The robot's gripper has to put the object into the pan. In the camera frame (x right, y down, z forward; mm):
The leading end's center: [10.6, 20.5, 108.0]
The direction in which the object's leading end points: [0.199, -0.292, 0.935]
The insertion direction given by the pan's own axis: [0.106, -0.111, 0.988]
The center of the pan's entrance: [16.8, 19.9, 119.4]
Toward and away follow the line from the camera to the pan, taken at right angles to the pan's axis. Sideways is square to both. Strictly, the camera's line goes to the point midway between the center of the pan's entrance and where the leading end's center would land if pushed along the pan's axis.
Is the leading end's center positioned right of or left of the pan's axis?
left
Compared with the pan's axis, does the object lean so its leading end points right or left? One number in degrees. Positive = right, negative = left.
6.1
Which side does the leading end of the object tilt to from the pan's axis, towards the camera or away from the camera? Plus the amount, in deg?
towards, 10.5 deg
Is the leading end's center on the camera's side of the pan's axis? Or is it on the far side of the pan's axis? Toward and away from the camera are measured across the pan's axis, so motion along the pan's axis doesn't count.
camera's side
